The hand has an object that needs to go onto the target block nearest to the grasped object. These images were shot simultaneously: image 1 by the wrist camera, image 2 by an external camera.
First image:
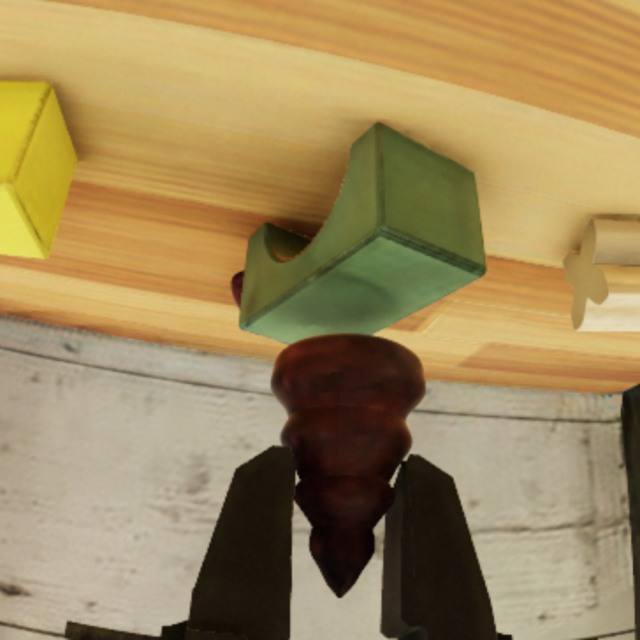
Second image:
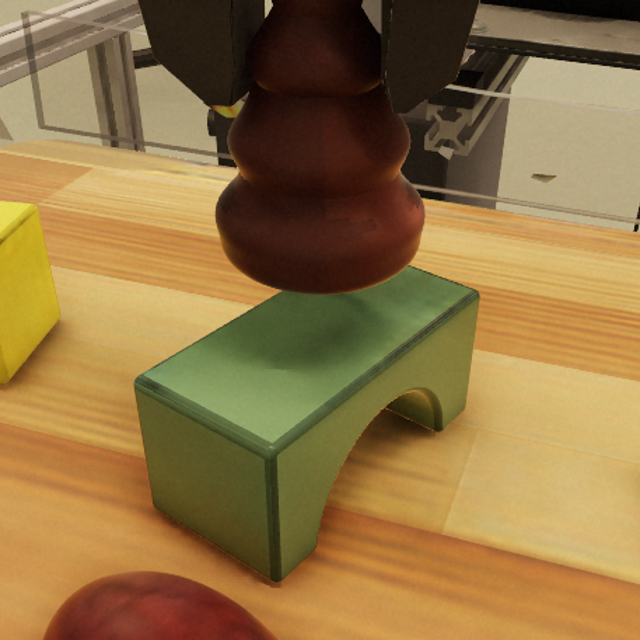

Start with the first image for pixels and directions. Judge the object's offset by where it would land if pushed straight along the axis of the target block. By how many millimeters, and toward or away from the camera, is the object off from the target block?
2.2 mm toward the camera.
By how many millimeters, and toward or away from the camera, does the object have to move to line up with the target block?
2.2 mm away from the camera.
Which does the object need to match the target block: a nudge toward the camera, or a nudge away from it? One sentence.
It needs a nudge away from the camera.
